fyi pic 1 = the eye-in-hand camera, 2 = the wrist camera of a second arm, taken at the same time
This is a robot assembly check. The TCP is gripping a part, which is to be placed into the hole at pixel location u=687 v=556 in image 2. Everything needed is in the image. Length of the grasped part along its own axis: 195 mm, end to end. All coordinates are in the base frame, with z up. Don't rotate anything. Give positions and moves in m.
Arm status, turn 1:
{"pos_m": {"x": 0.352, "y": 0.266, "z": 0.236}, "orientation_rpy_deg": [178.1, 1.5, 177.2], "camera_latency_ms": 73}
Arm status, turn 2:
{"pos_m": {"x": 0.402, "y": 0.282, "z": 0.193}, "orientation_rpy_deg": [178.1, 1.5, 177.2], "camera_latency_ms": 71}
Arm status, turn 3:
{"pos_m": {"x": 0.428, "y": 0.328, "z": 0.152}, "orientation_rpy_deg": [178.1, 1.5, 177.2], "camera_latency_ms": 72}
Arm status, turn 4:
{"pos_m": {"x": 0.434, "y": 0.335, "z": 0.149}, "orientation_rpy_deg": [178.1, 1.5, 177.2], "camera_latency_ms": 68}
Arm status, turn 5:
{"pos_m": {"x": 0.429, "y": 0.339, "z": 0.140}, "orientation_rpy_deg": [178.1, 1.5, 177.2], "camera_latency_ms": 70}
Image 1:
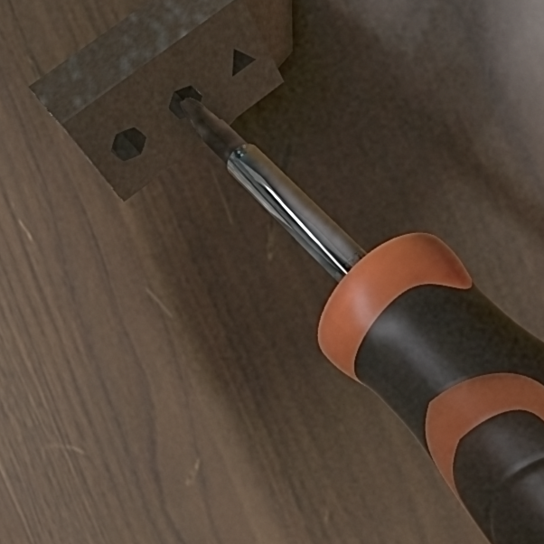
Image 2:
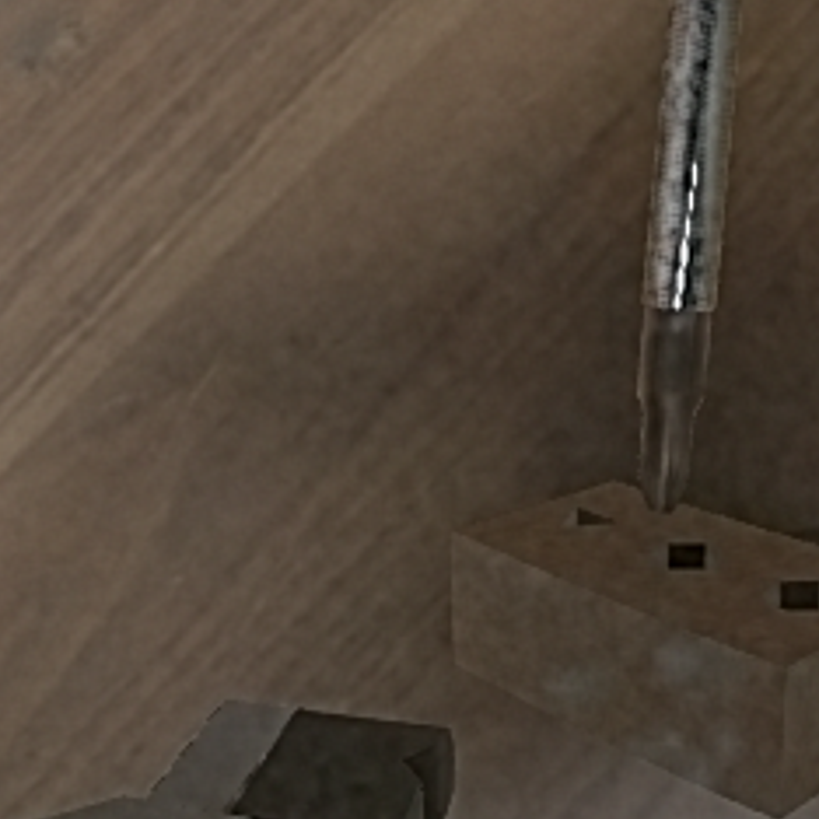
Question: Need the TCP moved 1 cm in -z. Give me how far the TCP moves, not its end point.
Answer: {"x": 0.000, "y": 0.000, "z": -0.010}
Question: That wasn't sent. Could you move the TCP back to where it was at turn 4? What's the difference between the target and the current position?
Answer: {"x": 0.005, "y": -0.004, "z": 0.009}
